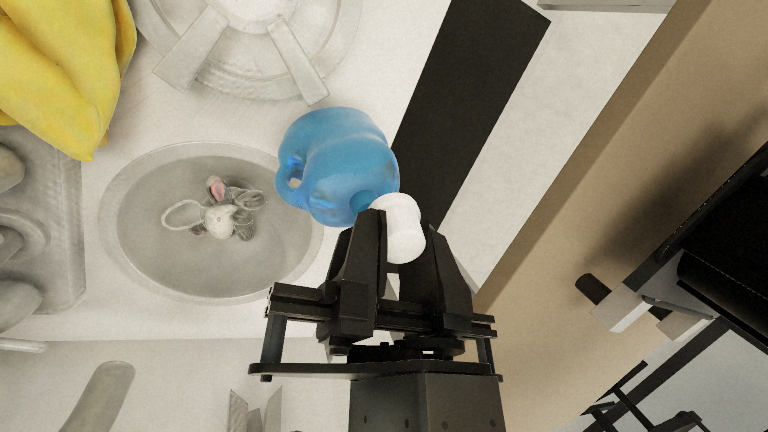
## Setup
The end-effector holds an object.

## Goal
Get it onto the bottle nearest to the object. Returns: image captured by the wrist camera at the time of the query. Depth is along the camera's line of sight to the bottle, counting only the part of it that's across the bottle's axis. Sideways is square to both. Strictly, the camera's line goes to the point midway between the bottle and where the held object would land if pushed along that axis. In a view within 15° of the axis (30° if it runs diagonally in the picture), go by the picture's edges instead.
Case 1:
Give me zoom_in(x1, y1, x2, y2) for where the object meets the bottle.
zoom_in(320, 160, 440, 280)
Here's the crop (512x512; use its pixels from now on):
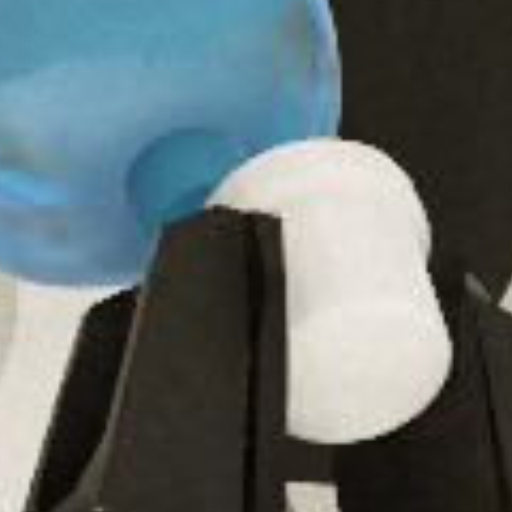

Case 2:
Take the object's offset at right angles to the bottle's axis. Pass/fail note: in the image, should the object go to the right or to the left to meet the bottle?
To the left

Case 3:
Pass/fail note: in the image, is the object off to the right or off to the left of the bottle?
Off to the right

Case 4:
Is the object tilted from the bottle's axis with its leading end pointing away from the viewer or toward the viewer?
toward

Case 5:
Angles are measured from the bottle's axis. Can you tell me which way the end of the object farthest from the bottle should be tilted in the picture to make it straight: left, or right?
Right

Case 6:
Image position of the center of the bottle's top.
(216, 239)

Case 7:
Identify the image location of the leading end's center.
(306, 229)

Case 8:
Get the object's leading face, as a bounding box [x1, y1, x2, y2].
[194, 136, 416, 313]

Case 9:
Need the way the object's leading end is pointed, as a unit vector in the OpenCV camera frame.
[-0.19, -0.63, 0.75]

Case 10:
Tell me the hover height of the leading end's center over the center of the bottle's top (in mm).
2 mm

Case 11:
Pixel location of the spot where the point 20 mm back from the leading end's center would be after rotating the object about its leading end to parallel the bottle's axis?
(372, 335)

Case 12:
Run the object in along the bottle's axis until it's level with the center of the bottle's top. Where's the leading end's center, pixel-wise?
(300, 218)
